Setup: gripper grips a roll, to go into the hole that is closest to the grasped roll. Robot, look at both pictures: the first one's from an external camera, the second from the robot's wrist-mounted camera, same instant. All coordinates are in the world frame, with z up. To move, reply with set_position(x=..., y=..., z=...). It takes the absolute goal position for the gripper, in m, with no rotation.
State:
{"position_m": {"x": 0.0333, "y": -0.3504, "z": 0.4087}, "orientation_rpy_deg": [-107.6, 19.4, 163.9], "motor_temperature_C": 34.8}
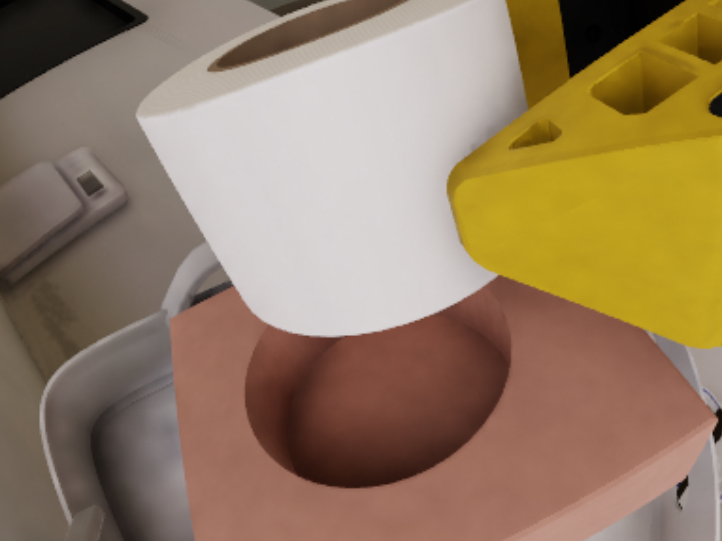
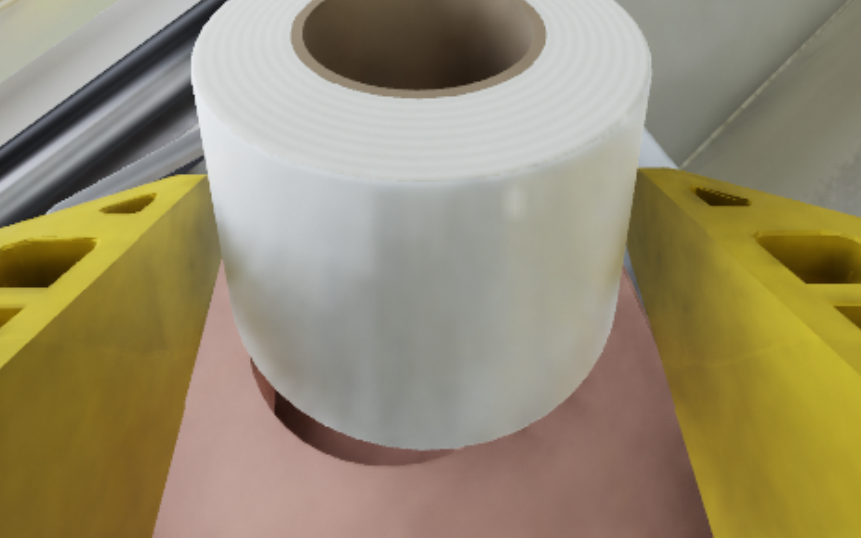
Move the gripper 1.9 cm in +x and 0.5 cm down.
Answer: set_position(x=0.0523, y=-0.3504, z=0.4037)
